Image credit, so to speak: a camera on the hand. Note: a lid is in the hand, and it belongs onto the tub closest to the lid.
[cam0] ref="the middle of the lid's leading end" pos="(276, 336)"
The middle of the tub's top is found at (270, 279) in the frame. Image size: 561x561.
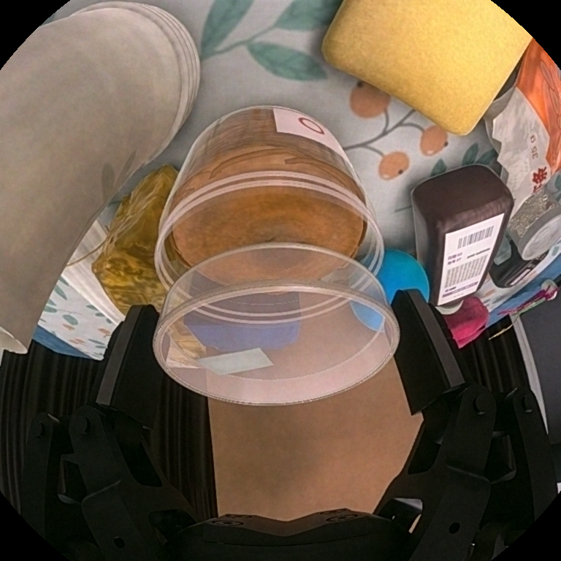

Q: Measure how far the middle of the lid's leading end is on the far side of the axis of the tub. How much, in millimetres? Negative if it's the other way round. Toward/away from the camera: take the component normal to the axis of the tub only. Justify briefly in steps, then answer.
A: Leading end at (276, 336), tub at (270, 279)
Gap along the axis ≈ 15.9 mm
Pushed straight on, it lands at (273, 298)
Its miss has a component of 18.7 px away from the camera
Scale that way ≈ 1.35 px/mm
Offset = 18.7 / 1.35 = 13.9 mm
Final answer: 13.9

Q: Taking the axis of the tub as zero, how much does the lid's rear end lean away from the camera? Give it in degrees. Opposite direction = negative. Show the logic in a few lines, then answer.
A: If it were straight, the lid would be seen about 71° from end-on
It's seen about 57° from end-on
Its rear end leans 71 - 57 = 14° towards the camera, so its leading end points away from the camera
Final answer: -14
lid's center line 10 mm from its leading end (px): (277, 359)
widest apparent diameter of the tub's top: 231 px
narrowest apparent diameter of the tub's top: 142 px
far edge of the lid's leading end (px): (278, 379)
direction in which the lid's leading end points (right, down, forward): [-0.06, -0.69, 0.72]
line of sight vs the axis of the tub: 57°
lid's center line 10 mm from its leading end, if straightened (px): (278, 362)
